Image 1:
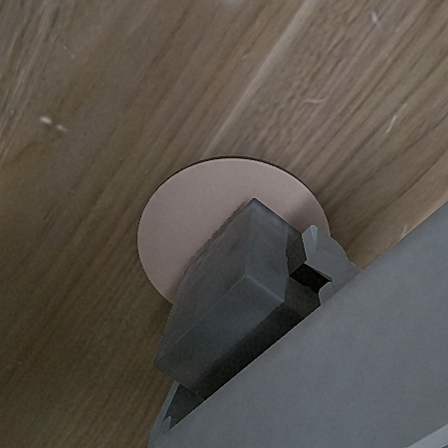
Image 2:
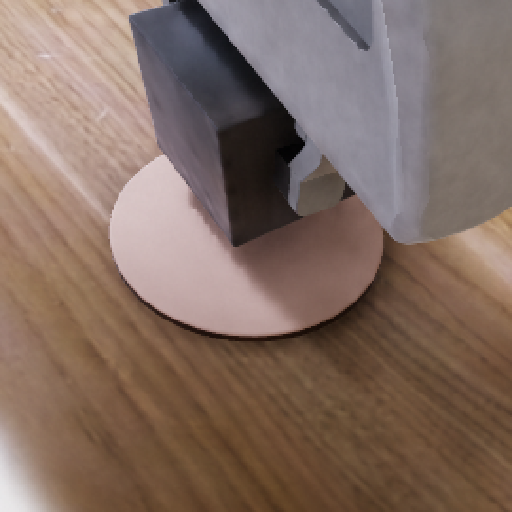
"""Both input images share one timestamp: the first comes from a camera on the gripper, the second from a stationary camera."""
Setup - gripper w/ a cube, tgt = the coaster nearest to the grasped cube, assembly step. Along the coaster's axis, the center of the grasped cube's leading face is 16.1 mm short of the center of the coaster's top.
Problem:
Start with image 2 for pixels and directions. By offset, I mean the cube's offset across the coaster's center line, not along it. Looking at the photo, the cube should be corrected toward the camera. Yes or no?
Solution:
Yes
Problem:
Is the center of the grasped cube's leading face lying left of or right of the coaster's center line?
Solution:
right
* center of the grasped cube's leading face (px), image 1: [263, 269]
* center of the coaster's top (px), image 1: [233, 249]
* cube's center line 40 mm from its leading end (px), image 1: [261, 336]
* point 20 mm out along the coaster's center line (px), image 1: [231, 274]
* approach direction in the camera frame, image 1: [0.04, -0.36, 0.93]
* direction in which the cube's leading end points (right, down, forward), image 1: [0.10, -0.36, 0.93]
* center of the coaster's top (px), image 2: [252, 227]
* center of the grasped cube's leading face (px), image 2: [264, 169]
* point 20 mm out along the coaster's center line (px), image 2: [250, 188]
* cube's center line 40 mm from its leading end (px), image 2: [258, 79]
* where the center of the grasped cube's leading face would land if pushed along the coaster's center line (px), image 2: [265, 200]
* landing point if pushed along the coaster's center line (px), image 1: [262, 249]
